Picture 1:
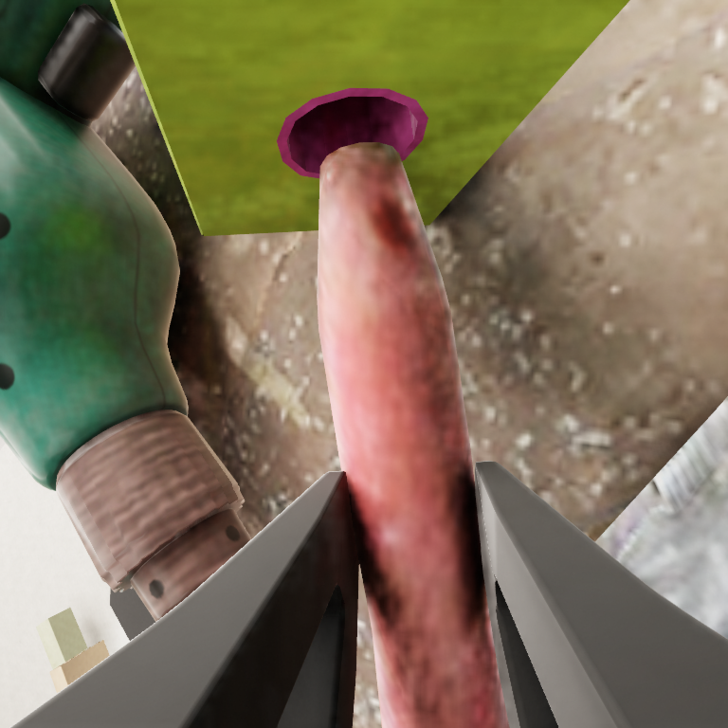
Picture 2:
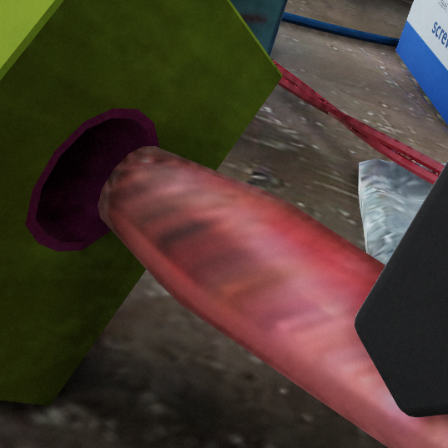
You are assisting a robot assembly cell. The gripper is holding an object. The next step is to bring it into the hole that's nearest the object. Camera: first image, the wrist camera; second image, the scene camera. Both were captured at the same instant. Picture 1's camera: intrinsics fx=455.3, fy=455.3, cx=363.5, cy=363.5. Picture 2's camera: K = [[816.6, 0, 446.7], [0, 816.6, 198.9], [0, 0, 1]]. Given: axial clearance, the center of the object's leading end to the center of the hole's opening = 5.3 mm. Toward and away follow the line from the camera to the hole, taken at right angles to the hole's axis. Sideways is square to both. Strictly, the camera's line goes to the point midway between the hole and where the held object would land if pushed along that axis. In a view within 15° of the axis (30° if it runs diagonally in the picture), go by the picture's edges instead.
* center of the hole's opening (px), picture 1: (351,141)
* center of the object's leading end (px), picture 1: (358,166)
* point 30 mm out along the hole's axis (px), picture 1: (375,326)
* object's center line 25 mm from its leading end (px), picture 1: (381,325)
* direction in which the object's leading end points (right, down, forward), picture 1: [-0.14, -0.99, 0.04]
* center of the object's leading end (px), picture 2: (132,184)
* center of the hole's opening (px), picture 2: (97,181)
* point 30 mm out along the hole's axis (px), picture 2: (246,276)
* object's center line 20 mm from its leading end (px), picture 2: (230,250)
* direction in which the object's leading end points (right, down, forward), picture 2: [-0.83, -0.49, 0.26]
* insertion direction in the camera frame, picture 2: [-0.84, -0.47, 0.27]
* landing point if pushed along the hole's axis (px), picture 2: (106,168)
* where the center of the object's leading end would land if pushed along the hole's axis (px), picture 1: (354,133)

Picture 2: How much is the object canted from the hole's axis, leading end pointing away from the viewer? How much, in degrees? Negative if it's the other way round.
-1

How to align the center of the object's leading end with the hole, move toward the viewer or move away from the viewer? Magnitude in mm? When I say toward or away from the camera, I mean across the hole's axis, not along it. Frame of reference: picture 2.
0.0 mm

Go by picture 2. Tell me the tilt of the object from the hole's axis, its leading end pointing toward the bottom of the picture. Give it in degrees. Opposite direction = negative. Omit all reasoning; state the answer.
-1

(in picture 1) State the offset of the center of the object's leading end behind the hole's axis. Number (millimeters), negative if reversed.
-2.4

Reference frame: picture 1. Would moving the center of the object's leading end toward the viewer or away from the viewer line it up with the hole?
away
